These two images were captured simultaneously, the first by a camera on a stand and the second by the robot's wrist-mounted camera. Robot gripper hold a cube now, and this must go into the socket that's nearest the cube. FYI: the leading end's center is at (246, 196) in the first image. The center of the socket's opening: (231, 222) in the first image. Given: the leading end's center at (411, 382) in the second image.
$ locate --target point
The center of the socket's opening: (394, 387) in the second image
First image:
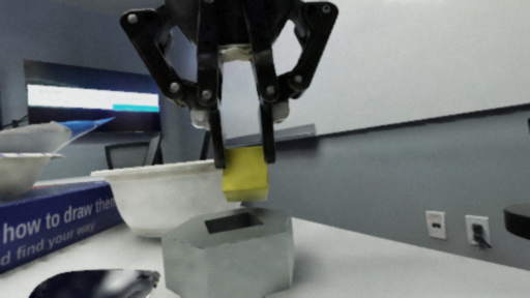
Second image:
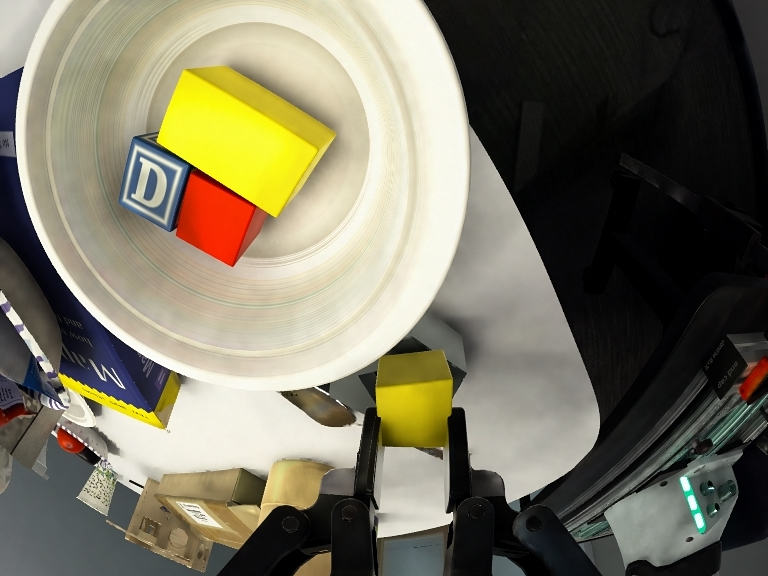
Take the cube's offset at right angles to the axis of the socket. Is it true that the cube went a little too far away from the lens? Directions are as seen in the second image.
No
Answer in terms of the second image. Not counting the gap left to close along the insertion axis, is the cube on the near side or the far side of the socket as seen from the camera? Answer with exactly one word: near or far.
near
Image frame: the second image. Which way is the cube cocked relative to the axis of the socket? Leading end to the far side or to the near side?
far side
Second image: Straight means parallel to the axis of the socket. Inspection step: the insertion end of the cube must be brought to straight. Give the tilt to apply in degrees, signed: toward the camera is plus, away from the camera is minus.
25°
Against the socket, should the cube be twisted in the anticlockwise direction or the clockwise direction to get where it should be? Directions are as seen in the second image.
anticlockwise
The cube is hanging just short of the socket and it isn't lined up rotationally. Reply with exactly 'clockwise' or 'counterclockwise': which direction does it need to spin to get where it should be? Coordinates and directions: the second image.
counterclockwise
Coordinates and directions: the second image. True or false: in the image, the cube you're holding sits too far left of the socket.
False
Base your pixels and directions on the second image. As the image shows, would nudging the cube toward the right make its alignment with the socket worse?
Yes
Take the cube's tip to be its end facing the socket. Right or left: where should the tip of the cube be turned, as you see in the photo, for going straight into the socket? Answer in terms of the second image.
right
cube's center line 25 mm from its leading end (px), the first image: (245, 161)
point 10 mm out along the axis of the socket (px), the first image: (230, 204)
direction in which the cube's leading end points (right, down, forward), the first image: [0.06, 0.90, -0.43]
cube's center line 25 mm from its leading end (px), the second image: (414, 412)
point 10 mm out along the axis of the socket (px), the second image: (393, 403)
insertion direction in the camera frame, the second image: [0.07, -0.59, 0.81]
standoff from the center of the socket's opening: 10.5 mm
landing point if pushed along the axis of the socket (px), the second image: (412, 364)
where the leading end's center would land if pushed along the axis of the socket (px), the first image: (247, 212)
